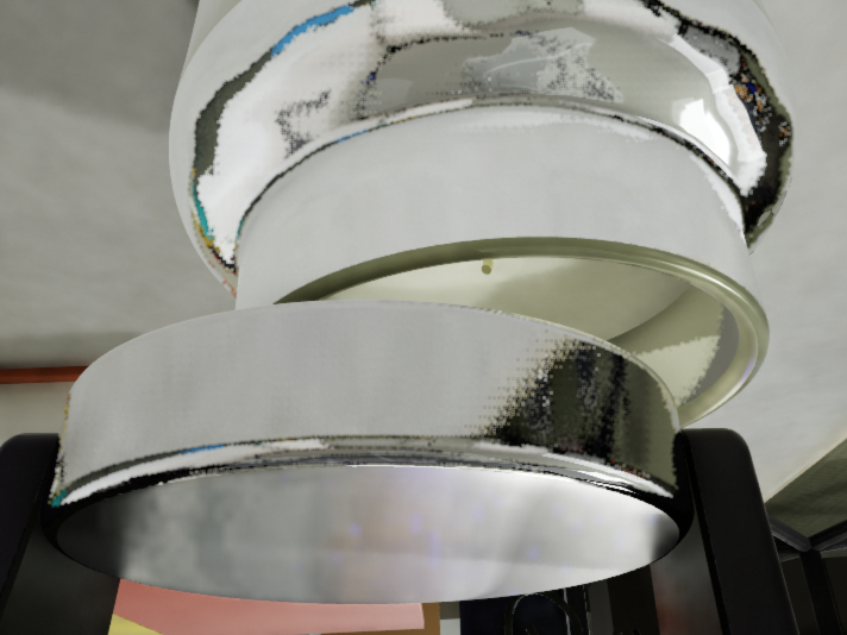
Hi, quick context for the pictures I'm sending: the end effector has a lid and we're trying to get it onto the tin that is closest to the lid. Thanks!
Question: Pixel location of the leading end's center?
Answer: [381, 441]

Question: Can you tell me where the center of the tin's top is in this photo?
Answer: [498, 392]

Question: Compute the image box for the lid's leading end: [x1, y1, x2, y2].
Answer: [66, 299, 674, 515]

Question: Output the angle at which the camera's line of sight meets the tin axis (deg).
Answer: 67 degrees

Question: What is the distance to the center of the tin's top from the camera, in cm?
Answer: 9.2 cm

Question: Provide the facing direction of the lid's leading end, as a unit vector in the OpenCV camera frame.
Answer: [-0.02, -0.87, 0.49]

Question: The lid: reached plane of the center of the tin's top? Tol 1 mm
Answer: No

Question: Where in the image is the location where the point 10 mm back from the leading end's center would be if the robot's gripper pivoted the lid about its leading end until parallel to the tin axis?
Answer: [381, 532]

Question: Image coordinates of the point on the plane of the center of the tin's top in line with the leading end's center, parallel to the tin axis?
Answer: [381, 392]

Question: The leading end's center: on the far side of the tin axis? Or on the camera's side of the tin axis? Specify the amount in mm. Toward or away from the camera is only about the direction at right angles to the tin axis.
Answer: Camera's side, 1.3 mm

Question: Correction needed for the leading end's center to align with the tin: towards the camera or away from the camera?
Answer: Away

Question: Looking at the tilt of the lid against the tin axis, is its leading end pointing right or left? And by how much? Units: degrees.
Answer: Right, 1 degree

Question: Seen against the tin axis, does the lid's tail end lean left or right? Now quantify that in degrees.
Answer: Left, 1 degree

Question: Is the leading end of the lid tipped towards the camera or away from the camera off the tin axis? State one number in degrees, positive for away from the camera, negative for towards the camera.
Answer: 0
